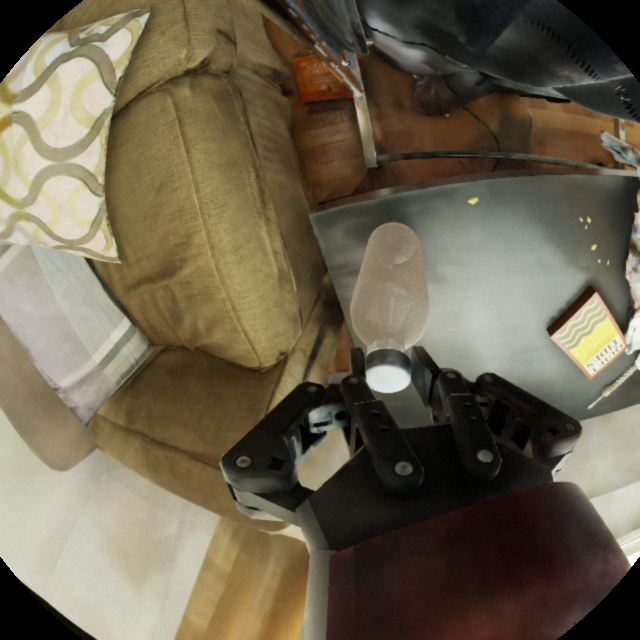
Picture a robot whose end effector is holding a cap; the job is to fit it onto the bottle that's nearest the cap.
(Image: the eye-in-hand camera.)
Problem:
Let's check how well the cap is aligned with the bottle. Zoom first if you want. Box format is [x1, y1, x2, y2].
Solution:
[350, 300, 450, 400]
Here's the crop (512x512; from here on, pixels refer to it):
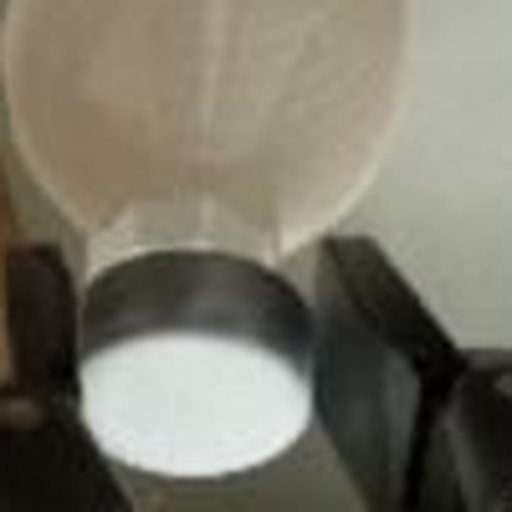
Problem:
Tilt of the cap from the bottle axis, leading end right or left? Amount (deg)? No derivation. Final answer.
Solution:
0 degrees
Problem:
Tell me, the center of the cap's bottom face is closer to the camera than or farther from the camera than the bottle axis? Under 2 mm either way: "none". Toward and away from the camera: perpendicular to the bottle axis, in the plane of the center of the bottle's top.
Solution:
none
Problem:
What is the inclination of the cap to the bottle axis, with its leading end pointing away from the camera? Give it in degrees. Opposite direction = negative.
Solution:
-5
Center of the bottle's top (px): [178, 313]
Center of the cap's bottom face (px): [192, 326]
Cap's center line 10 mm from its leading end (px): [186, 391]
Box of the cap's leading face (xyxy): [73, 244, 313, 398]
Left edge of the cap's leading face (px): [73, 316]
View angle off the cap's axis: 51 degrees
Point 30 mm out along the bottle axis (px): [157, 505]
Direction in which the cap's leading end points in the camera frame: [0.24, -0.67, 0.71]
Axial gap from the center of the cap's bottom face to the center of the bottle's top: 2.2 mm
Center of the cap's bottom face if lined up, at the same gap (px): [177, 326]
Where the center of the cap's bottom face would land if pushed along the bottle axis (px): [194, 313]
